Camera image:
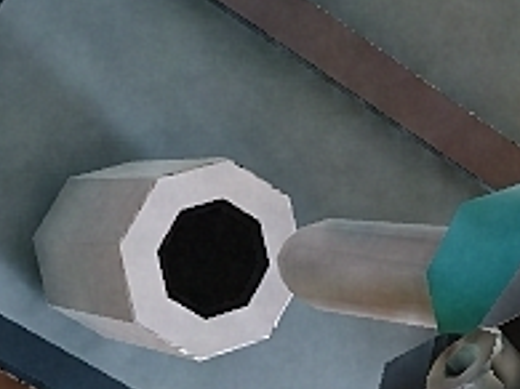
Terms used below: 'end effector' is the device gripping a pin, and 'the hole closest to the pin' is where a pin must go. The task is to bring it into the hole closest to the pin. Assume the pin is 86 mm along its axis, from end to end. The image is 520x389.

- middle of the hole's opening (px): [214, 258]
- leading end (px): [297, 260]
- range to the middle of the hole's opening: 20.2 cm
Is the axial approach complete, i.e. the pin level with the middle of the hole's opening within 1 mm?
no
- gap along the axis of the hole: 15.3 mm
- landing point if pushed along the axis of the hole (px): [245, 256]
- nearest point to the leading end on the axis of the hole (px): [264, 263]
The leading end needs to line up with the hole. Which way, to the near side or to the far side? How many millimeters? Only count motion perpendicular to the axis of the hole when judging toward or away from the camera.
near side, 3.8 mm
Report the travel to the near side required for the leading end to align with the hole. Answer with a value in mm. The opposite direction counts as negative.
3.8
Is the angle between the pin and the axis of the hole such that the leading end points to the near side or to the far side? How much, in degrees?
near side, 4°
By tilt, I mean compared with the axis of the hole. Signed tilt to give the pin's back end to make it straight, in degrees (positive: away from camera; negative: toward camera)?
-4°
